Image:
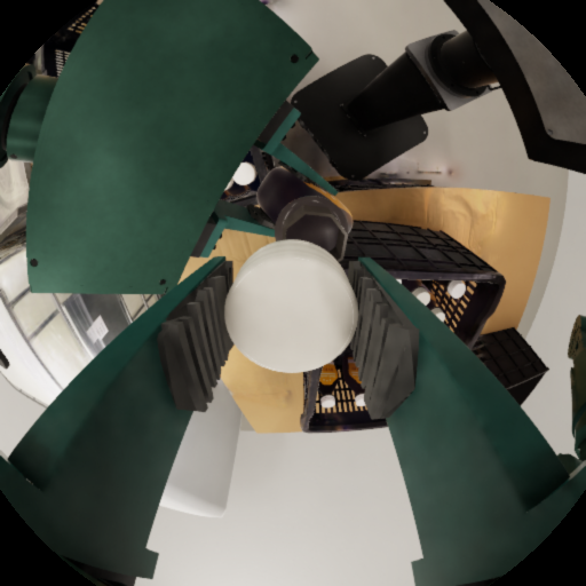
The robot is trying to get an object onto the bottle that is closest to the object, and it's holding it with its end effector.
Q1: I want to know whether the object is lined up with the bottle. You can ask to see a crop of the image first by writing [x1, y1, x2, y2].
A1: [210, 180, 400, 370]
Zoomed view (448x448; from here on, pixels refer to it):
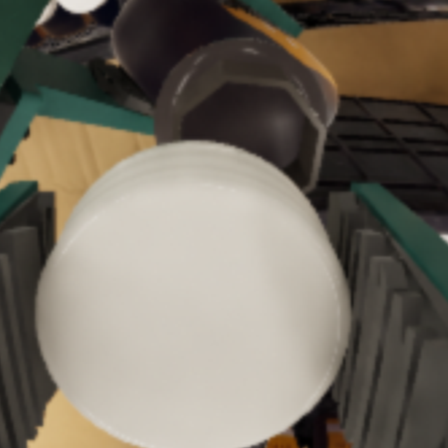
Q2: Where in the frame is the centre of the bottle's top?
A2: (248, 151)
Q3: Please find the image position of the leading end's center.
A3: (194, 270)
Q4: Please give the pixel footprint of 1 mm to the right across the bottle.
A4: 5.2
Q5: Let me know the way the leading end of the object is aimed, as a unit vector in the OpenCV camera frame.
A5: [0.00, -0.40, 0.92]
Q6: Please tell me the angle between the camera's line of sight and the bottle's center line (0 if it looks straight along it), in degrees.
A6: 20°
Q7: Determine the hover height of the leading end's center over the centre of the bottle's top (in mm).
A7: 36 mm
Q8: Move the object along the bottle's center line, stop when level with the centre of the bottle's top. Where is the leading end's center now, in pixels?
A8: (197, 174)
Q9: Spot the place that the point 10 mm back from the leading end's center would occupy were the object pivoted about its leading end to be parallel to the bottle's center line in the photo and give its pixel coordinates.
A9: (192, 311)
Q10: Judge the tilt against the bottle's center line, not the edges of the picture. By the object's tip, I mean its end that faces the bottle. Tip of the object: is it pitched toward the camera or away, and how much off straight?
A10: Away, 7°
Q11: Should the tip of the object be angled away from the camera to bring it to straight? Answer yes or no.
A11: no
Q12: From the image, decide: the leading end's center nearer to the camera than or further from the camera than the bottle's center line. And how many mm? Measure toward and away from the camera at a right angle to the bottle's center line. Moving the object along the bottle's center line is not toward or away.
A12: further, 4 mm
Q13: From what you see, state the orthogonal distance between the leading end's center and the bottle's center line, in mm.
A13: 11 mm
